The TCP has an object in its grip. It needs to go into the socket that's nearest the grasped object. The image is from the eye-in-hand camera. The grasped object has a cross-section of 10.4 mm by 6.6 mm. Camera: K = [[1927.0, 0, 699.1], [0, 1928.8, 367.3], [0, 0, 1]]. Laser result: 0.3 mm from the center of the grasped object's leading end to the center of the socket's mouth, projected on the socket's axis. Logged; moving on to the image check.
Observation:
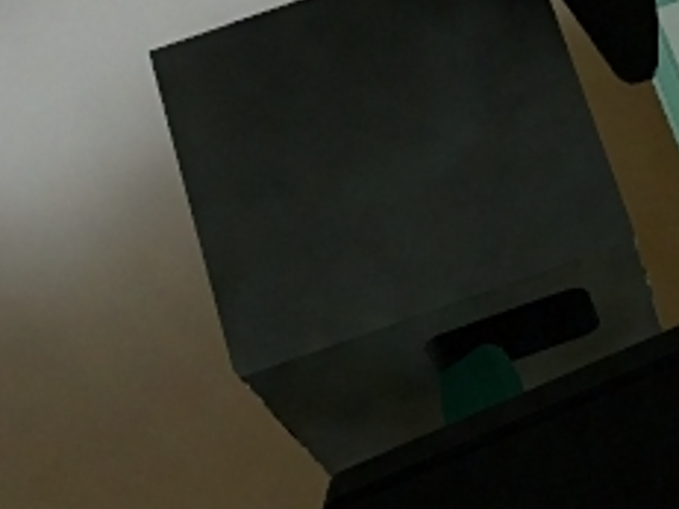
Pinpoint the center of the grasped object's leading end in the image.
(470, 361)
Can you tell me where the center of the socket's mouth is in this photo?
(513, 335)
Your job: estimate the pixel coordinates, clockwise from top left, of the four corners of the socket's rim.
(418, 341), (585, 283), (602, 329), (446, 384)
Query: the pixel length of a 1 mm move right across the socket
13.1
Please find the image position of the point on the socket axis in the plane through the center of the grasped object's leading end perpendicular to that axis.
(514, 338)
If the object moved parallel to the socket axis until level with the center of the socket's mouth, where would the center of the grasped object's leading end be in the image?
(469, 357)
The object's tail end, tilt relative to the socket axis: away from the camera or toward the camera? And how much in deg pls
Toward, 0.8°
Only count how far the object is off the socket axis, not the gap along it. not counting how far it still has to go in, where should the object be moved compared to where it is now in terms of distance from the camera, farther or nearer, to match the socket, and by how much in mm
nearer, 1.5 mm
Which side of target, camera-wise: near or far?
Far.
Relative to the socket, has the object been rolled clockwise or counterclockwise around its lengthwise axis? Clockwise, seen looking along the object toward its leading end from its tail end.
Counterclockwise
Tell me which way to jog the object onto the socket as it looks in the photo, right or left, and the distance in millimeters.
Right, 3.8 millimeters
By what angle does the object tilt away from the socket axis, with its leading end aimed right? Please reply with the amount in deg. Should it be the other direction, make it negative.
+0.1
